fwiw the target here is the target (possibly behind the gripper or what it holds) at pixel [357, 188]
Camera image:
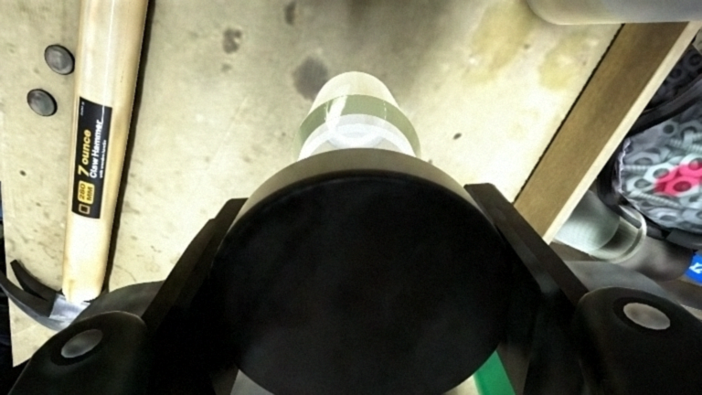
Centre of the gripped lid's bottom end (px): [359, 273]
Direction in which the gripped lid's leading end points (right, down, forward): [-0.01, -0.41, 0.91]

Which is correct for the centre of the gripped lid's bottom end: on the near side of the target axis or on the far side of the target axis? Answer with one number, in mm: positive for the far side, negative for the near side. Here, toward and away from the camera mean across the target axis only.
-2.7

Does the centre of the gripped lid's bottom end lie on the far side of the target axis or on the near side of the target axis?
Near side
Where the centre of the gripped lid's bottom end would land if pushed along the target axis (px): [356, 180]
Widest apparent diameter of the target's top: 131 px
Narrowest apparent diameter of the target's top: 118 px

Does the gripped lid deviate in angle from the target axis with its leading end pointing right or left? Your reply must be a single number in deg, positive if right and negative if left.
-1

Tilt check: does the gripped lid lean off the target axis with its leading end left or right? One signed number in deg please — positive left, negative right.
1
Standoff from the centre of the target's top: 44.9 mm

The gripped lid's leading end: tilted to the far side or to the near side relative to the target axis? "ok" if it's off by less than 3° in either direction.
ok
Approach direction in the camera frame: [0.00, -0.44, 0.90]
